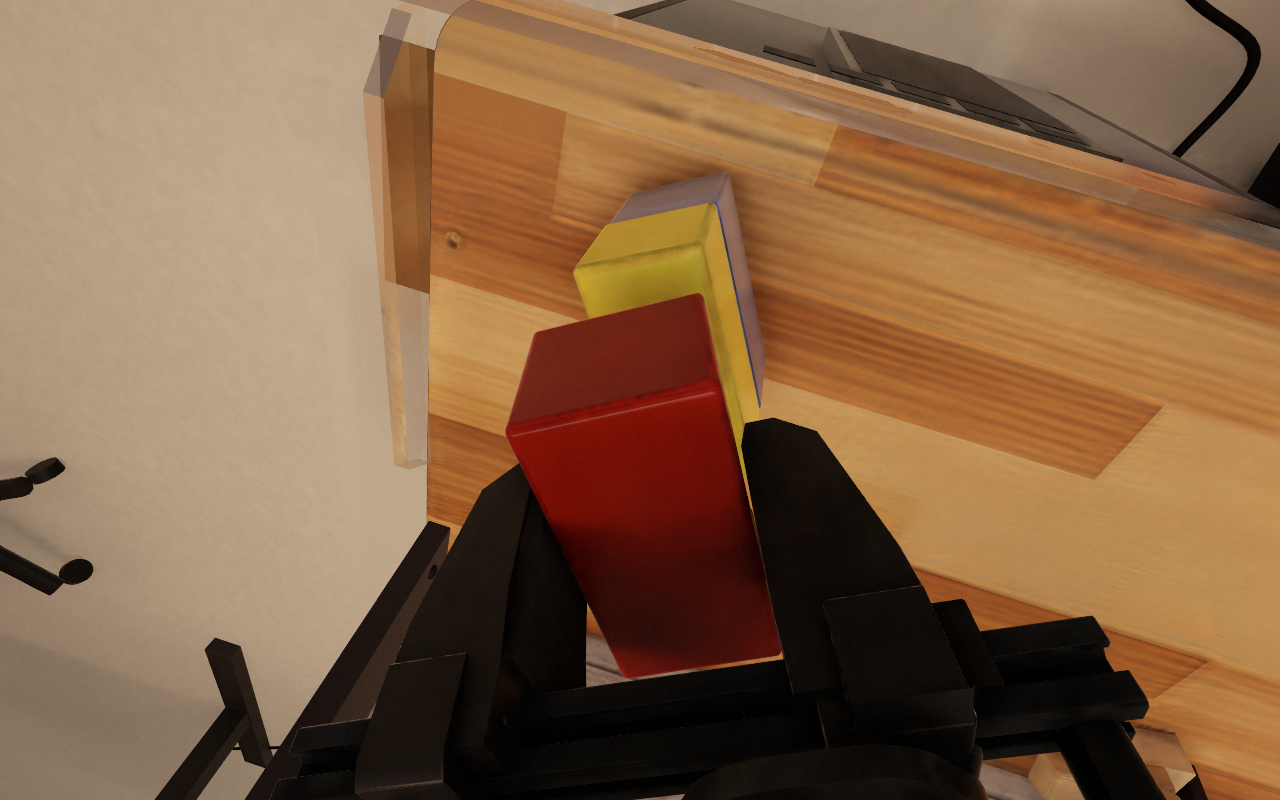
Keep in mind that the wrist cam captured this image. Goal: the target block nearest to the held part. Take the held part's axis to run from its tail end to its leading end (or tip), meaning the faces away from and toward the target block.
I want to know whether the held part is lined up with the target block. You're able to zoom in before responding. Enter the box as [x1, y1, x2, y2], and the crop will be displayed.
[430, 100, 1040, 710]
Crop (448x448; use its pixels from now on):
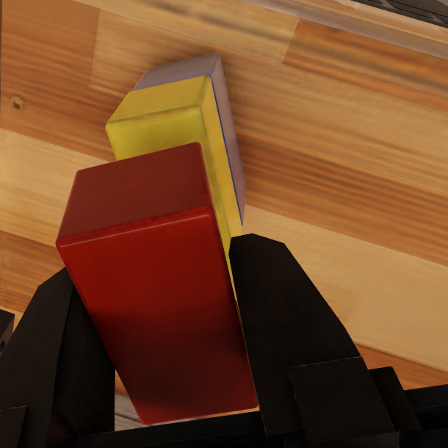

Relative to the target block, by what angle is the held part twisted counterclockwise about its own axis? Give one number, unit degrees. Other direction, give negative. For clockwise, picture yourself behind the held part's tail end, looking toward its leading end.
-1

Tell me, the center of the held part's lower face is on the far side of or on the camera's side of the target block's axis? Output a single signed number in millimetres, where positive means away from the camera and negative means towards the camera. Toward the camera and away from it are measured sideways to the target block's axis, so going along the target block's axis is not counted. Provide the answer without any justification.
-1

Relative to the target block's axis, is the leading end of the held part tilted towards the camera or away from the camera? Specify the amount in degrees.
3° away

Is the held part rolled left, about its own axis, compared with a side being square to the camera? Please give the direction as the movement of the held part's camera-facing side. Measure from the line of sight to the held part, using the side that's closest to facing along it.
Yes

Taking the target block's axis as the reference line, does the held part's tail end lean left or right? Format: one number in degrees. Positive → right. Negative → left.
11

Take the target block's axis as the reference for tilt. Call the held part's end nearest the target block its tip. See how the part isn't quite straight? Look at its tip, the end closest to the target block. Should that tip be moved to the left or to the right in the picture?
Right
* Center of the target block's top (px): [176, 207]
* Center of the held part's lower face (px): [167, 253]
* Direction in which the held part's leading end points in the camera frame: [0.00, -0.56, 0.83]
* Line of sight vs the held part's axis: 38°
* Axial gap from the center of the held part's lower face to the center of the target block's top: 23 mm
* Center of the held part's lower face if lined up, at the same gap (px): [161, 253]
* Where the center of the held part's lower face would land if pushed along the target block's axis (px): [181, 207]
